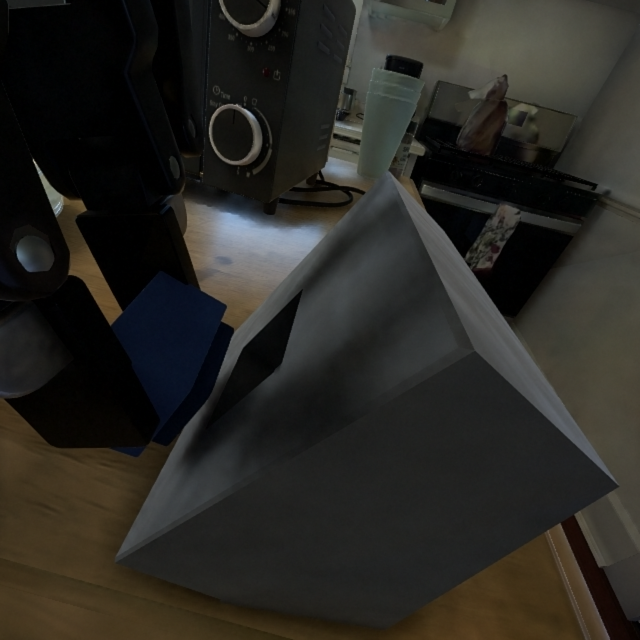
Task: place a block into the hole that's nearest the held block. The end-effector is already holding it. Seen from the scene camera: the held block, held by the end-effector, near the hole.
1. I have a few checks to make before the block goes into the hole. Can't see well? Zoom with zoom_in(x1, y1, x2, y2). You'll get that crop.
zoom_in(60, 200, 410, 550)
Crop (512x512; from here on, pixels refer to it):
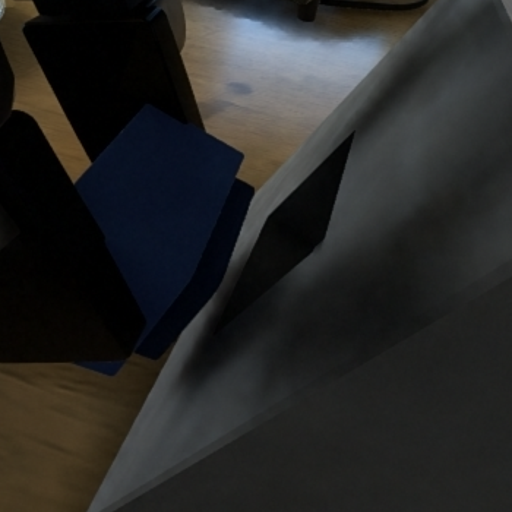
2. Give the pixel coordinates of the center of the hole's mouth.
(288, 226)
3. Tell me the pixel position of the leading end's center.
(208, 269)
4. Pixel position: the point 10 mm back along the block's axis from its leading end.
(156, 245)
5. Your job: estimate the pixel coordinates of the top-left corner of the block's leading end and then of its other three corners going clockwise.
(258, 181), (220, 288), (152, 368), (200, 257)
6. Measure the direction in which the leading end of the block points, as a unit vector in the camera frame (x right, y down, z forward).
[0.79, 0.50, 0.36]
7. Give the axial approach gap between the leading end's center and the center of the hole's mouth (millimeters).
6.6
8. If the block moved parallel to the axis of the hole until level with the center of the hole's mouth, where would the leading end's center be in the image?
(238, 287)
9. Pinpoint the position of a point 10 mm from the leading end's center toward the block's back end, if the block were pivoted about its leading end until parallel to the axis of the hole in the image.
(159, 240)
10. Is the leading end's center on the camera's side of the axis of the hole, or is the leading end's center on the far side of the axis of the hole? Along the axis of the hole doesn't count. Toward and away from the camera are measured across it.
far side
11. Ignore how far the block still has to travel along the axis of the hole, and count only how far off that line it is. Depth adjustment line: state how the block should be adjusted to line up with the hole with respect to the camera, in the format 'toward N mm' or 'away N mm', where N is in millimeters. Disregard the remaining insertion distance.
toward 5.9 mm
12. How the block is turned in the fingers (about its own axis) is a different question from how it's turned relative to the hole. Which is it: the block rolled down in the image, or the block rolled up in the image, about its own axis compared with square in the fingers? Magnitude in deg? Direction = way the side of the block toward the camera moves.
2° up
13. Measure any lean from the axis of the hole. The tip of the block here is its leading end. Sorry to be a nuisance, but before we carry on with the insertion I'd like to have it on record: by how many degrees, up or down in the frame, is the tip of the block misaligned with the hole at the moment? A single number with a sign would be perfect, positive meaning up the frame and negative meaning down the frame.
+6°
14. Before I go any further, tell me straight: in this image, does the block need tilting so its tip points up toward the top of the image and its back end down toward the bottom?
No
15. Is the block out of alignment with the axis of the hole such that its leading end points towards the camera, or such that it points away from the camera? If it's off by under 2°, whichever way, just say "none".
none
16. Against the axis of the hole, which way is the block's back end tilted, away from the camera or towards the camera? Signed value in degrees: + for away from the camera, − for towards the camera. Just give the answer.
-1
